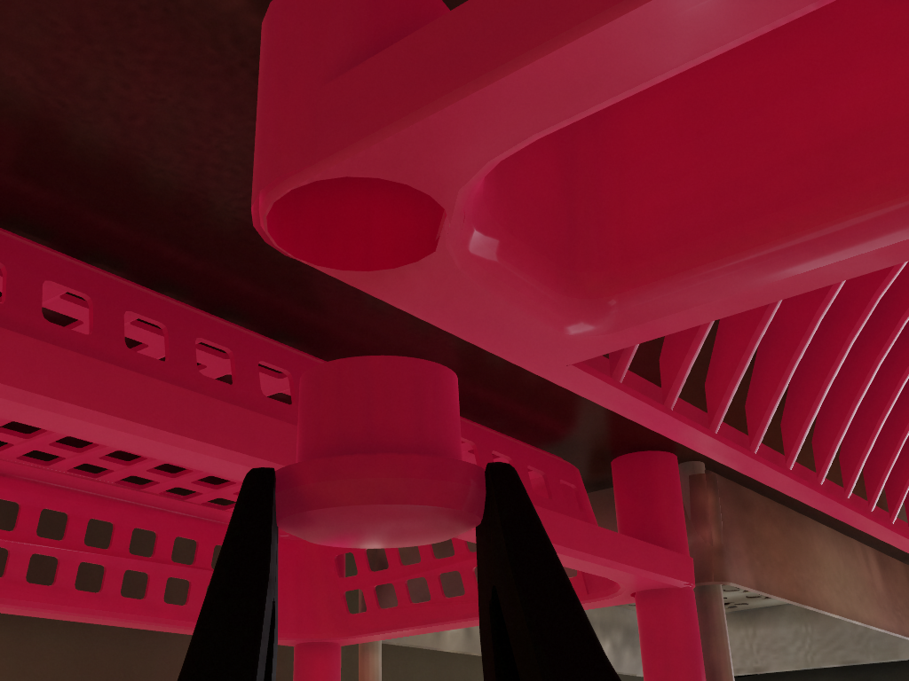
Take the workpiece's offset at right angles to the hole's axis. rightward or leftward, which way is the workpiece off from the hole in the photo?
rightward
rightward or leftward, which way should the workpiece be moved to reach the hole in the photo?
leftward
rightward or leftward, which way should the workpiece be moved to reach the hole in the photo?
leftward
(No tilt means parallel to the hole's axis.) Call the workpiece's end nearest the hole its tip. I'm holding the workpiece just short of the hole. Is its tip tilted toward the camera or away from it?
Toward the camera.
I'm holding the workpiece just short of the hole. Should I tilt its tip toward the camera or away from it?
Away from the camera.
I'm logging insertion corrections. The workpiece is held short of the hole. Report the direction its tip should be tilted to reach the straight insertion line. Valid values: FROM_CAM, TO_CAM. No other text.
FROM_CAM
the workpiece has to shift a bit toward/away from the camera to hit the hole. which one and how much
toward, 16.6 mm
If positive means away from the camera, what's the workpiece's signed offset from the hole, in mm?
+16.6 mm
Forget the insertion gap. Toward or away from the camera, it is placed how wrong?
Too far away from the camera
